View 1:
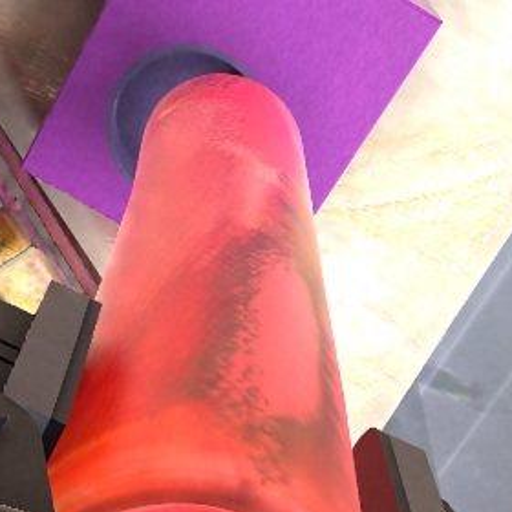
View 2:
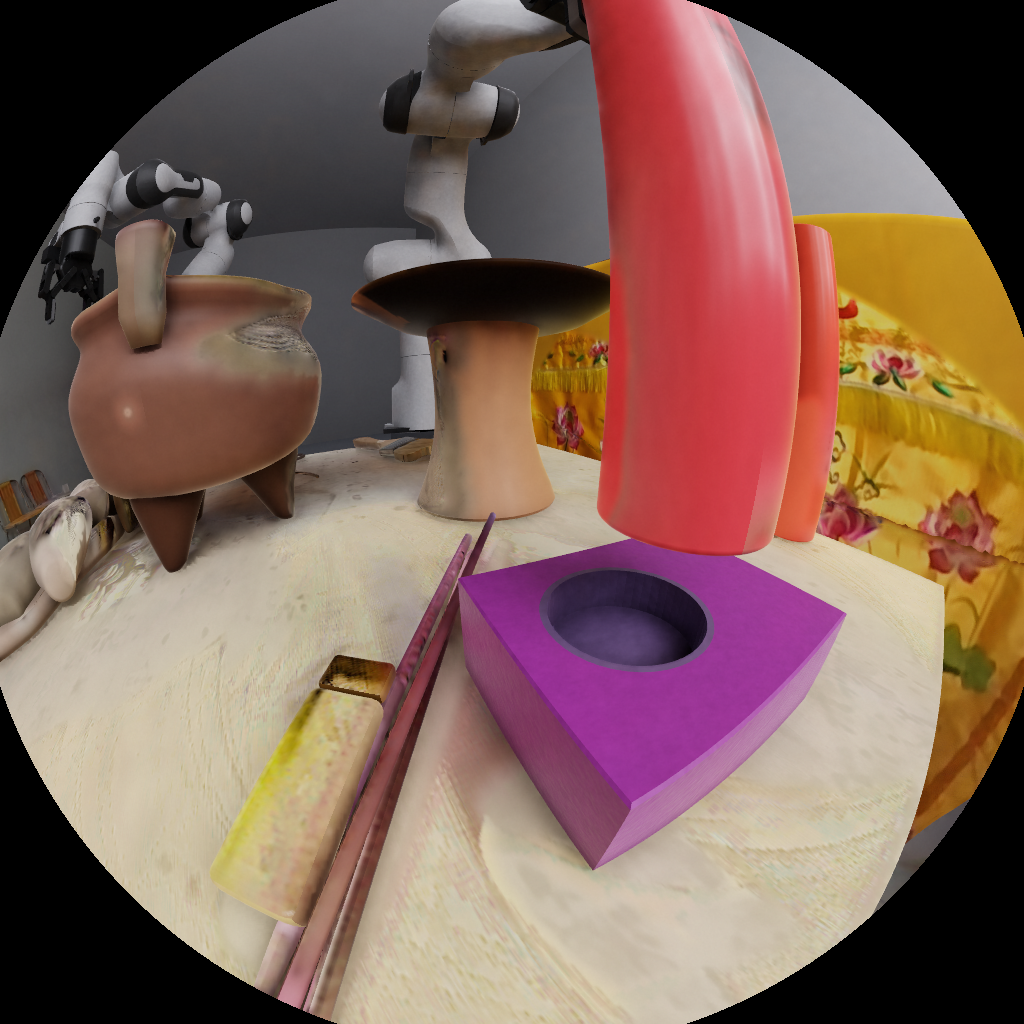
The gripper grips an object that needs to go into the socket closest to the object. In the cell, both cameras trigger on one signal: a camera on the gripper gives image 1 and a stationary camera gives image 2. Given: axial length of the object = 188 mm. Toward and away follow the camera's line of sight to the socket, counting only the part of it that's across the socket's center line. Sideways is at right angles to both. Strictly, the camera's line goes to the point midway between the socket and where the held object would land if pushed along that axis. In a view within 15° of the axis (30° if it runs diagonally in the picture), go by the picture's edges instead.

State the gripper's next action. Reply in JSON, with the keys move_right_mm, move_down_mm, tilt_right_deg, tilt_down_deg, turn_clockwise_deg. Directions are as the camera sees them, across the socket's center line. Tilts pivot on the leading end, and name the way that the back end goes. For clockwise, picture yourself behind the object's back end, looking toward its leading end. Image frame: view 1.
{"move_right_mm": -9.0, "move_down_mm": 0.9, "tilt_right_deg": 0, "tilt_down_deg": 1, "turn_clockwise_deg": 0}
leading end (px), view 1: [221, 153]
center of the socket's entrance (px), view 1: [188, 129]
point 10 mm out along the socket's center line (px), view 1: [186, 140]
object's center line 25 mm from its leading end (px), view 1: [218, 183]
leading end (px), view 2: [684, 519]
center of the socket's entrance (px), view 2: [628, 609]
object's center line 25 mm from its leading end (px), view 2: [698, 393]
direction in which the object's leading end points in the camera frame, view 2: [-0.01, 0.95, 0.32]
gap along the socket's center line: 24.0 mm
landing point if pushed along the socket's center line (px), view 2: [665, 618]
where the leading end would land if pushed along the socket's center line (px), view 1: [224, 126]
